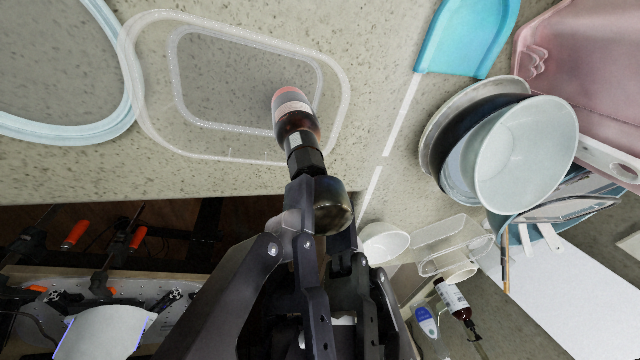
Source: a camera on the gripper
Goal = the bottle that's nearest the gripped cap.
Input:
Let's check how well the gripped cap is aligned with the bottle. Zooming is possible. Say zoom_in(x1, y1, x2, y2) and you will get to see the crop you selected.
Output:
zoom_in(270, 150, 380, 260)
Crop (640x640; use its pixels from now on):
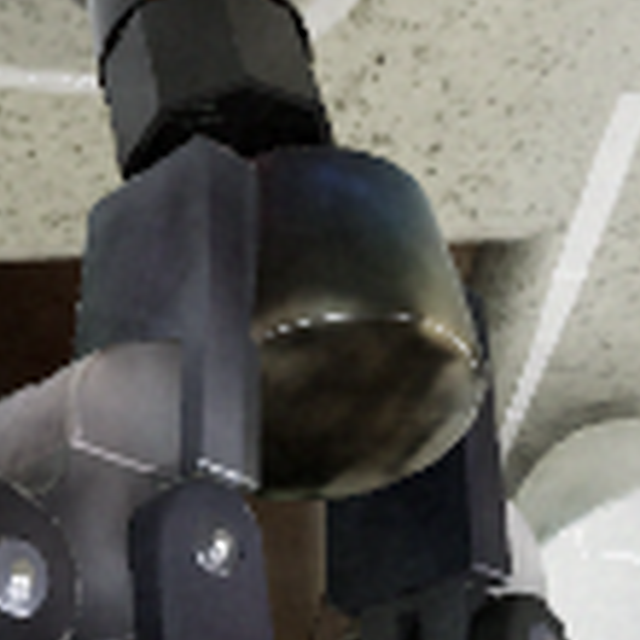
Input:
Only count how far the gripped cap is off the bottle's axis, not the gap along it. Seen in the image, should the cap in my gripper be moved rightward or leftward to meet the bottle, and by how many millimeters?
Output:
Leftward, 4.7 mm
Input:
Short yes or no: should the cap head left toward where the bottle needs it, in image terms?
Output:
Yes
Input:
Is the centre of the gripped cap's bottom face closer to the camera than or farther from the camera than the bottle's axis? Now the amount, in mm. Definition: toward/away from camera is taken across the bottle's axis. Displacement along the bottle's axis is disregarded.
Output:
4.2 mm farther
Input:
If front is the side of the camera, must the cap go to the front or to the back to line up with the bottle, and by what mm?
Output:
To the front, 4.2 mm.
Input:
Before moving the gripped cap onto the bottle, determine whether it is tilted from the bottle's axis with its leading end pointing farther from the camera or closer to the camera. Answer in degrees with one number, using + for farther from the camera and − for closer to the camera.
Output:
-2
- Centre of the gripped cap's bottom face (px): (297, 247)
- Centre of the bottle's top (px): (234, 169)
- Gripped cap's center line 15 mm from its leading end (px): (321, 345)
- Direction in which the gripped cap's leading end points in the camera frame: [-0.17, -0.68, 0.71]
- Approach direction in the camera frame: [-0.21, -0.64, 0.74]
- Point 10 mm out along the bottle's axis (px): (249, 223)
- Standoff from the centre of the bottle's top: 11.9 mm
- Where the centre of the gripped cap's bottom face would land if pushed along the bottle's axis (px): (277, 183)
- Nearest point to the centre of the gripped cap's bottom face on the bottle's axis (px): (252, 234)
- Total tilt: 3°
